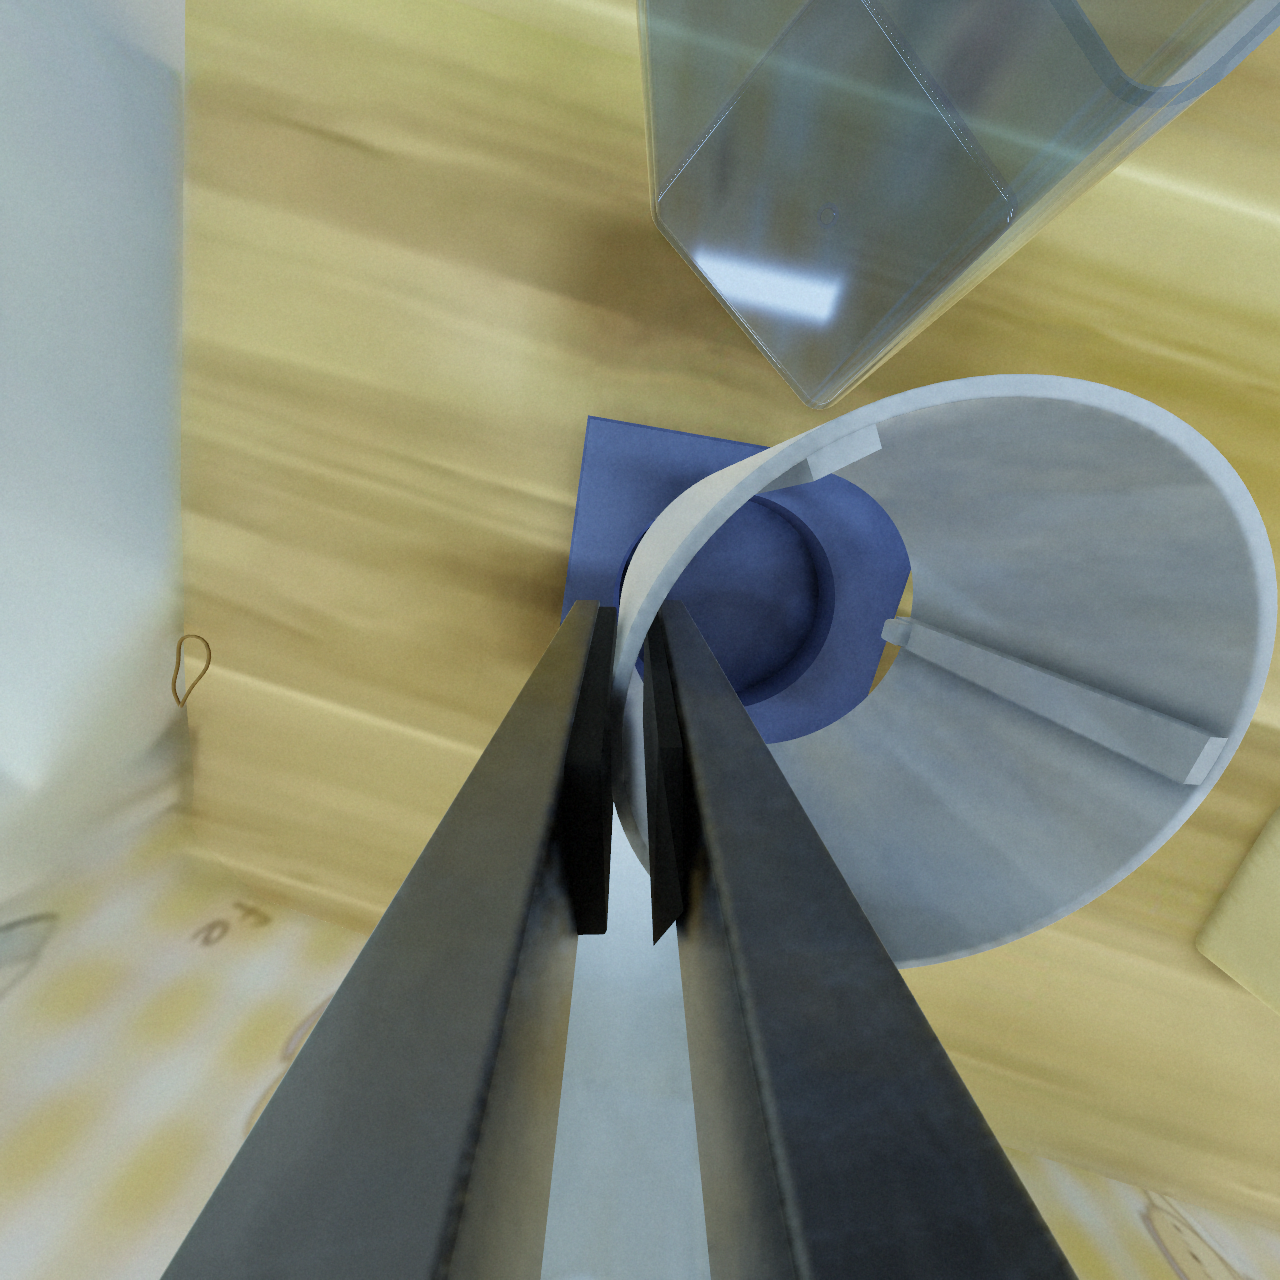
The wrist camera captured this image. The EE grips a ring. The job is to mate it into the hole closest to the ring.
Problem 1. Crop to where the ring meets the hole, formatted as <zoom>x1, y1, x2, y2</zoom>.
<zoom>490, 320, 1090, 920</zoom>
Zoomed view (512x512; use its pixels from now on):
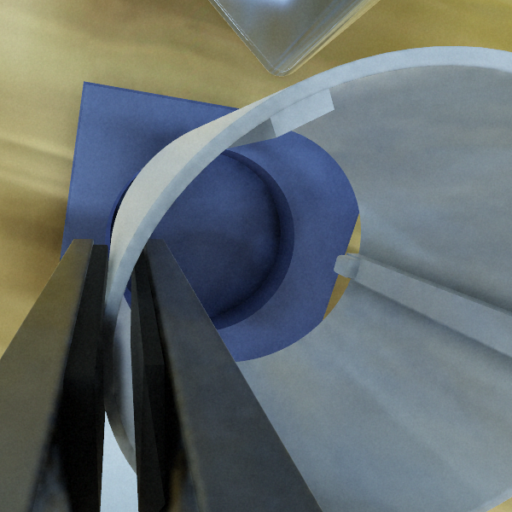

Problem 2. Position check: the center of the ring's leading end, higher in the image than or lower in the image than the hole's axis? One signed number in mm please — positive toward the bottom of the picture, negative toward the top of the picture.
-3

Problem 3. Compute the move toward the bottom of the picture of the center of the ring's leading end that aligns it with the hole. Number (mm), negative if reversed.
3

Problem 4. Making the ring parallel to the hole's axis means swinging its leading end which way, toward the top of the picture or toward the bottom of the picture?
down

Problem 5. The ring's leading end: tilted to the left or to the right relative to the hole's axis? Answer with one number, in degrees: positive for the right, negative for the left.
-5.8

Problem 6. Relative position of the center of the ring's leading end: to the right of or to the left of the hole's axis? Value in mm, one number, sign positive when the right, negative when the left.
8

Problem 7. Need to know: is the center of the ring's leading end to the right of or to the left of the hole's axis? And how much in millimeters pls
8 mm right
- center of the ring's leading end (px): (238, 256)
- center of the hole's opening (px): (197, 245)
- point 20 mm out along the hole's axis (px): (203, 252)
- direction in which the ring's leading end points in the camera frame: [-0.02, -0.31, 0.95]
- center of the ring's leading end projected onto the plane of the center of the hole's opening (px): (215, 237)
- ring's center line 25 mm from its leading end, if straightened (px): (261, 274)
